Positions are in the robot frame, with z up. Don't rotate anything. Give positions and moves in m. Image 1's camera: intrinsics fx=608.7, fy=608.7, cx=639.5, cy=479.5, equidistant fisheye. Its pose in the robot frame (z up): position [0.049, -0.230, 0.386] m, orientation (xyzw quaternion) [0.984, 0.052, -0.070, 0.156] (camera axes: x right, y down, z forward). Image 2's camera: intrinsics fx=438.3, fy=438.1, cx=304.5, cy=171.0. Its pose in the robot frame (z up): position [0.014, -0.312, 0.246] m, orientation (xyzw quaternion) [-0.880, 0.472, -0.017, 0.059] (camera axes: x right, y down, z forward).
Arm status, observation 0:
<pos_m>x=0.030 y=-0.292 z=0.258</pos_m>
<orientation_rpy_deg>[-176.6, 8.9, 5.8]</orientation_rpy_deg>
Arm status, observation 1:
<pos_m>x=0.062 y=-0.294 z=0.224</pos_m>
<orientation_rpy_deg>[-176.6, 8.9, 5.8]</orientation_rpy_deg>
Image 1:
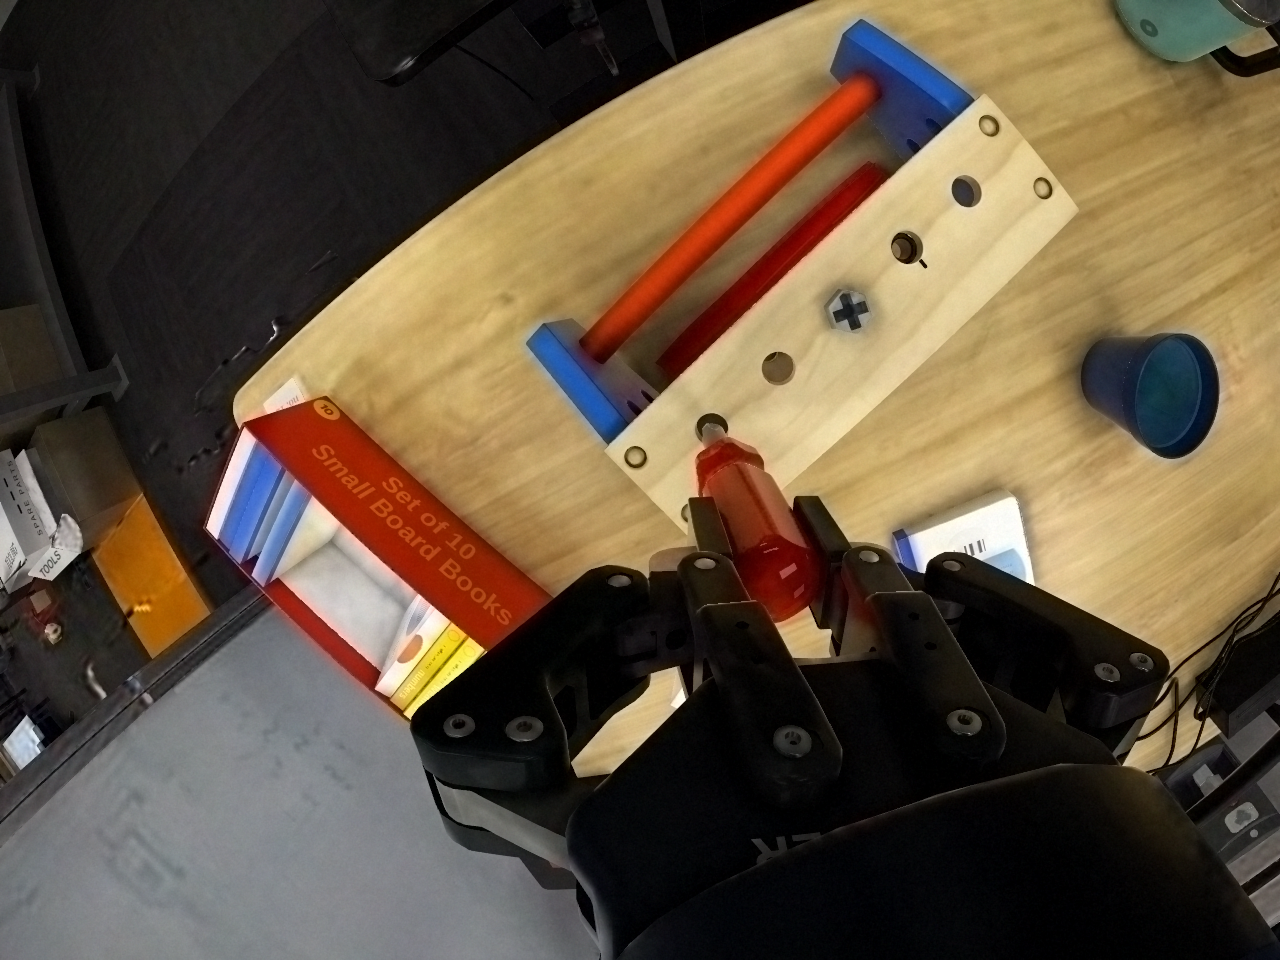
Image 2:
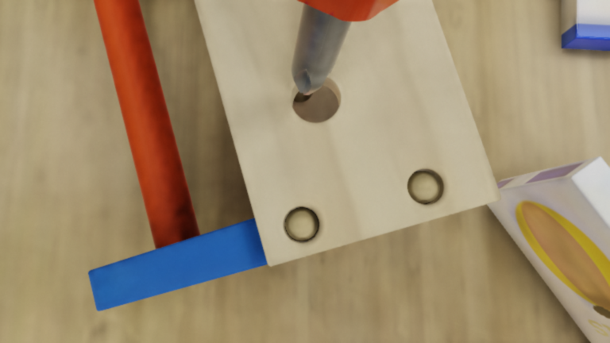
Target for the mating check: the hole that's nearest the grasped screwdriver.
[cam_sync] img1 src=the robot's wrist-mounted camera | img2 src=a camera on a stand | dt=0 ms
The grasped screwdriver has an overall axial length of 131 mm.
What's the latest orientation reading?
[-176.6, 8.9, 5.8]

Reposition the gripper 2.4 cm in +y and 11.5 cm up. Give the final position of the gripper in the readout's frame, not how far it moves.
x=0.062 y=-0.270 z=0.339
